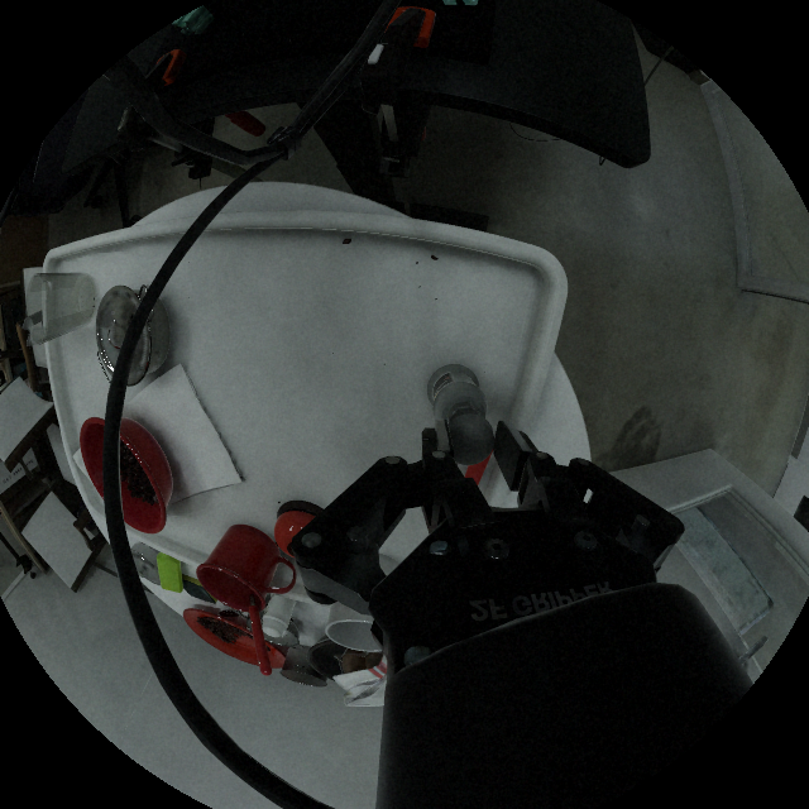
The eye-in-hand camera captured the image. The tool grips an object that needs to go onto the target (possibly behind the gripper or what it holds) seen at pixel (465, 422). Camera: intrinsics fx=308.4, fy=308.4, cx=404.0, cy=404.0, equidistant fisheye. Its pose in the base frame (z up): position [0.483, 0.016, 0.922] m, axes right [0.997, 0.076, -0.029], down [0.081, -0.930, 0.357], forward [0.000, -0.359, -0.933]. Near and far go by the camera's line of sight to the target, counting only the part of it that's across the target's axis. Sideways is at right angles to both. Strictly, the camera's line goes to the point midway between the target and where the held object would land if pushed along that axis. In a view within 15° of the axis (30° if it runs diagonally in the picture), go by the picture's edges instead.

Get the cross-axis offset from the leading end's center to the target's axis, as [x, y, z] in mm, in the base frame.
[2.3, -0.7, 0.0]
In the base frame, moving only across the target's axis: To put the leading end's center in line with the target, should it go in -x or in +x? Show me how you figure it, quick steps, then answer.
Move right ≈ 1.7 mm, along [0.89, 0.45, 0.00]
Move away from the camera ≈ 1.6 mm, along [0.45, -0.89, 0.00]
x: 1.7 × 0.89 + 1.6 × 0.45 = 2.2 mm
So: +x
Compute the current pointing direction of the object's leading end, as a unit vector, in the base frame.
[-0.01, 0.01, -1.00]
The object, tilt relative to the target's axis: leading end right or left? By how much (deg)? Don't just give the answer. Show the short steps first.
Leading end at (468, 437)
10 mm back along its center line: (471, 446)
If it were straight, that would be at (470, 446)
The difference has a component of 0.1 px right
At about 1.83 px/mm, that's 0.1 / 1.83 = 0.1 mm
Its rear end leans asin(0.1 / 10) = 1° that way, so its leading end points left
So: left, 1 degree
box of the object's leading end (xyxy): [442, 413, 493, 459]
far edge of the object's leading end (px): (475, 458)
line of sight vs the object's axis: 30 degrees
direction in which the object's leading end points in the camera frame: [0.02, -0.37, 0.93]
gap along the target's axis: 23.5 mm
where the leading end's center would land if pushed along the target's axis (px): (462, 421)
